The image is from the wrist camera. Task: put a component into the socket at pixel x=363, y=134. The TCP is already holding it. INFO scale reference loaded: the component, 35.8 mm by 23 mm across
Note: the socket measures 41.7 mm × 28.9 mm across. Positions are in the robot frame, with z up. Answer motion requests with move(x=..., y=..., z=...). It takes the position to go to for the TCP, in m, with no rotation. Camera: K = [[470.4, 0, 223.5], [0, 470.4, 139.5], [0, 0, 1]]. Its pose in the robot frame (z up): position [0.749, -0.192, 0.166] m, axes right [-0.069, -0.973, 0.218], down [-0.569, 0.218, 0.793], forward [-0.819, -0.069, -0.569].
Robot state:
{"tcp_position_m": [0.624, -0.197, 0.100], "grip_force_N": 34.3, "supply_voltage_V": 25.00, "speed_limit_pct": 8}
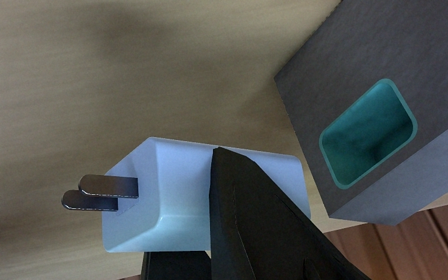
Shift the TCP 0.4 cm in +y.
move(x=0.624, y=-0.193, z=0.100)
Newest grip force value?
34.3 N
